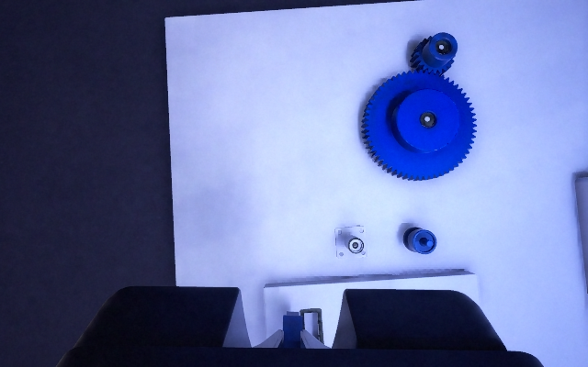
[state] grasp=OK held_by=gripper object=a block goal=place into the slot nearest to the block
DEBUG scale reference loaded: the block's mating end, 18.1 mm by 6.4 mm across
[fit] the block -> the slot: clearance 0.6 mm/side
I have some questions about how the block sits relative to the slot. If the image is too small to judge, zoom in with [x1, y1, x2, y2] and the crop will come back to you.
[250, 260, 350, 360]
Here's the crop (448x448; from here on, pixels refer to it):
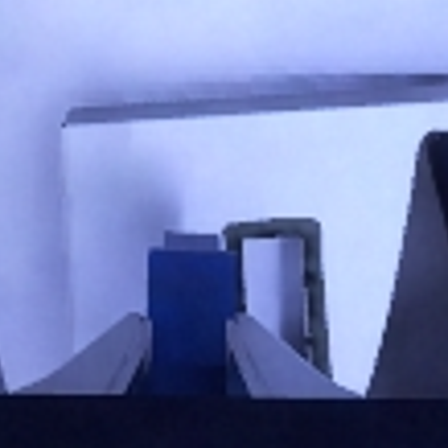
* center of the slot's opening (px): (277, 318)
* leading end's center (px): (189, 314)
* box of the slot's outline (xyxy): [241, 235, 314, 403]
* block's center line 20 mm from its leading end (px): (188, 390)
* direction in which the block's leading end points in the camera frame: [0.00, 0.06, 1.00]
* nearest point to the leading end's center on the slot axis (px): (282, 359)
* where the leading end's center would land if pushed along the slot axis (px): (190, 277)
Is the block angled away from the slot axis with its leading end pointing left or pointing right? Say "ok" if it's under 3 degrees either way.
ok
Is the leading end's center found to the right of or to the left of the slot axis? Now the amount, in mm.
left, 10.3 mm
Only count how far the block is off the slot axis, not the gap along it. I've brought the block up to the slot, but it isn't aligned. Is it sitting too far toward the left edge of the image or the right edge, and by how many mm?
The left edge, 10.3 mm
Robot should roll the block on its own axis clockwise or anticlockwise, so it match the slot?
anticlockwise
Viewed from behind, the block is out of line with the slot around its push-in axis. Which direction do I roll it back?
Counterclockwise
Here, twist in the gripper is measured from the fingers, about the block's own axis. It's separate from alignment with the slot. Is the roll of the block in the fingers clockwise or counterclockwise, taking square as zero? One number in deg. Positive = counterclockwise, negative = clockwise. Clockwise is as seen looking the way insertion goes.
-1
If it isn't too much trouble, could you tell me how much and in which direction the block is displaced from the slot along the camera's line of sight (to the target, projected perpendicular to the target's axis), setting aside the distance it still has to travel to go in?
5.3 mm toward the camera
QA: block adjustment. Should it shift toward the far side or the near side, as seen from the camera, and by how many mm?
Far side, 5.3 mm
